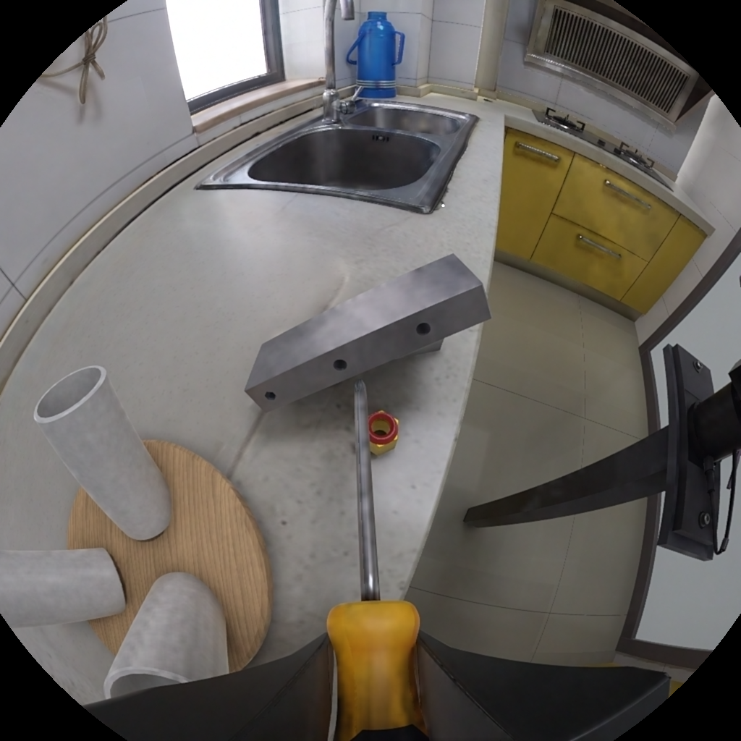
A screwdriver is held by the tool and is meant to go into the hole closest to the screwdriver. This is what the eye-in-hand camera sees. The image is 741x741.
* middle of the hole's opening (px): (340, 365)
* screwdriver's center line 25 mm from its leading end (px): (361, 416)
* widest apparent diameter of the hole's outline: 14 px
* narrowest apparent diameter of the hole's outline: 11 px
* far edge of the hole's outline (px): (340, 370)
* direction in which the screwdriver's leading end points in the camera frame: [-0.05, -0.63, 0.78]
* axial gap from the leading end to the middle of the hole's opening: 5.0 mm
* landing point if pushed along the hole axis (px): (359, 372)
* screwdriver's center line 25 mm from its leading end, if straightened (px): (361, 415)

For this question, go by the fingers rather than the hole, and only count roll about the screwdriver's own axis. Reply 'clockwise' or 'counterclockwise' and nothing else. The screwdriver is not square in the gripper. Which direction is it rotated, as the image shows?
counterclockwise

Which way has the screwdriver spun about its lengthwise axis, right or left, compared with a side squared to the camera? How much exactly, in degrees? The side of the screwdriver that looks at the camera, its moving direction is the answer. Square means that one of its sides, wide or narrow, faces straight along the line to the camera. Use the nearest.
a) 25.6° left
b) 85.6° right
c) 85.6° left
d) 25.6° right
a

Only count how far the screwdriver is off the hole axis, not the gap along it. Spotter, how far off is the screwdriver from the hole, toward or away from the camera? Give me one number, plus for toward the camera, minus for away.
-4.8 mm

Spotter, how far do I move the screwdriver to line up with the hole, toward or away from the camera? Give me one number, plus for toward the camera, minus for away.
+4.8 mm
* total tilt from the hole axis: 0.6°
